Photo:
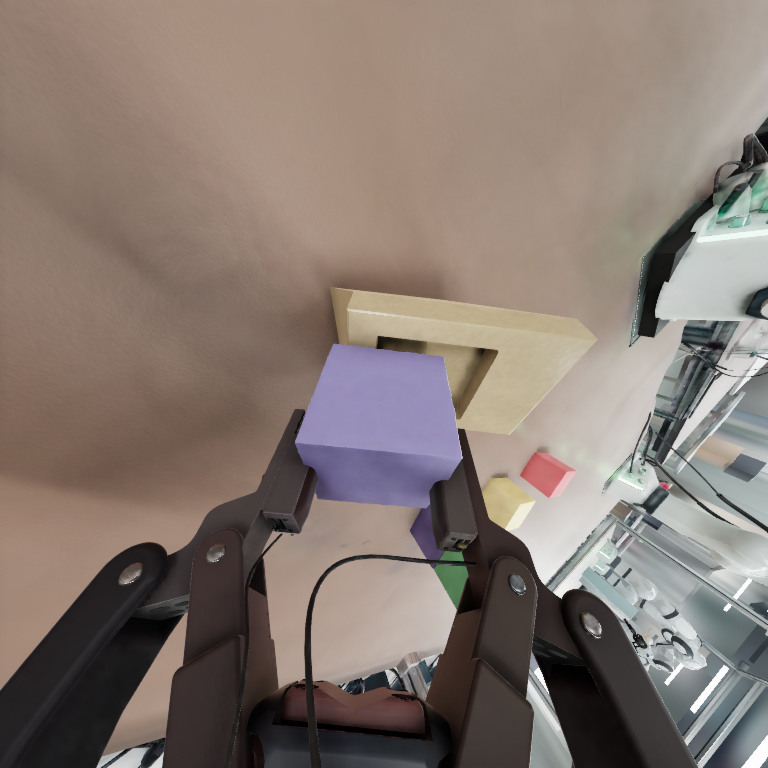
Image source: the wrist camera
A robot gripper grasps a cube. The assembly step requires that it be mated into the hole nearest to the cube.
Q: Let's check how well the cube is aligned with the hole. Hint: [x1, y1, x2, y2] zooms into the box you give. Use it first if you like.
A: [210, 280, 570, 640]
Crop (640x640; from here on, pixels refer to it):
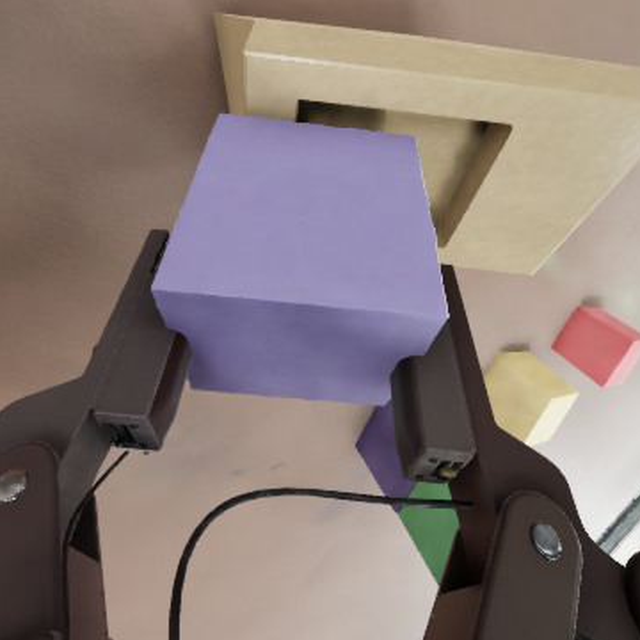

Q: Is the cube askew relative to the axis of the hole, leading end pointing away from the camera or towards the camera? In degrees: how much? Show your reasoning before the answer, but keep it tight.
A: Leading end at [309, 188]
50 mm back along its center line: [296, 325]
If it were straight, that would be at [295, 325]
The difference has a component of 0.1 px away from the camera
At about 1.75 px/mm, that's 0.1 / 1.75 = 0.1 mm
Its tail end leans asin(0.1 / 50) = 0° that way
Answer: 0 deg

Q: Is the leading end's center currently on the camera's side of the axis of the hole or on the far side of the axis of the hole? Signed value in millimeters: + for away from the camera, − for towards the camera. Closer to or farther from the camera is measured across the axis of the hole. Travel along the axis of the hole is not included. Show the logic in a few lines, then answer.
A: Leading end at [309, 188], hole at [382, 186]
Gap along the axis ≈ 1.6 mm
Pushed straight in, it lands at [310, 185]
Its miss has a component of 0.2 px away from the camera
Scale that way ≈ 2.01 px/mm
Offset = 0.2 / 2.01 = 0.1 mm
Answer: 0.1

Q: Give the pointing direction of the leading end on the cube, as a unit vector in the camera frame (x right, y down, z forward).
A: [0.07, -0.71, 0.70]

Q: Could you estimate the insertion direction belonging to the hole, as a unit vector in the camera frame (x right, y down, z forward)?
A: [0.07, -0.71, 0.70]
